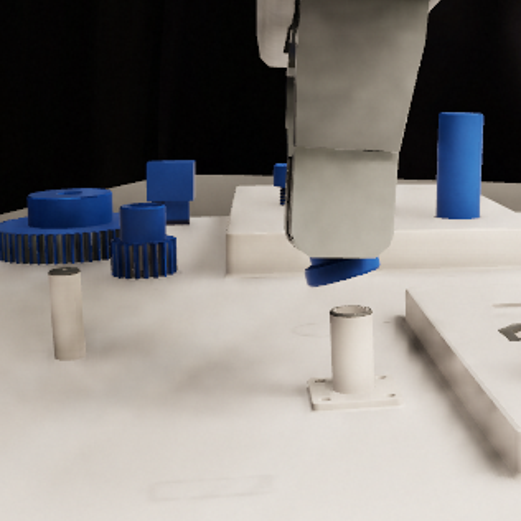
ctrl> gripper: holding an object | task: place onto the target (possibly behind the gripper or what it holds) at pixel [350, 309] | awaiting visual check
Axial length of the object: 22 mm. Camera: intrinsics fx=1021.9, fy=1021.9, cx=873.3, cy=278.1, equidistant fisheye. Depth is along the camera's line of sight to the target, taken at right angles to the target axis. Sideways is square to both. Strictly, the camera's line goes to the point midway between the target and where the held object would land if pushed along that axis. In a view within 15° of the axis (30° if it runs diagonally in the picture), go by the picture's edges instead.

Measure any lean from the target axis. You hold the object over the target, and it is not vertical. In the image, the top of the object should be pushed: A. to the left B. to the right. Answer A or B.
B
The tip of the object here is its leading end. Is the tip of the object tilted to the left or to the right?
The tip is tilted to the right.
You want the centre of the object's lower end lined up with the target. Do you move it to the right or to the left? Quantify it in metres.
0.001 m right
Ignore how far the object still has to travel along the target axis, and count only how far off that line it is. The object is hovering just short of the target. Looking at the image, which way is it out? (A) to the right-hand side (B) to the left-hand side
B
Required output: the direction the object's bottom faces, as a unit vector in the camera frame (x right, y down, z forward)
[0.19, 0.96, 0.20]
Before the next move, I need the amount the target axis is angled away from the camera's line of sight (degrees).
78
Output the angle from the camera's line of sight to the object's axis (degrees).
86
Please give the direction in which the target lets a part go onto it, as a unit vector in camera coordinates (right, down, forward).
[-0.08, 0.98, 0.16]
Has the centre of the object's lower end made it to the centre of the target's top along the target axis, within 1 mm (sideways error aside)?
No
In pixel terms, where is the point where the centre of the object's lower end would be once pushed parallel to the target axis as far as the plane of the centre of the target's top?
(345, 311)
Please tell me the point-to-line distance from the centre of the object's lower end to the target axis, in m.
0.002
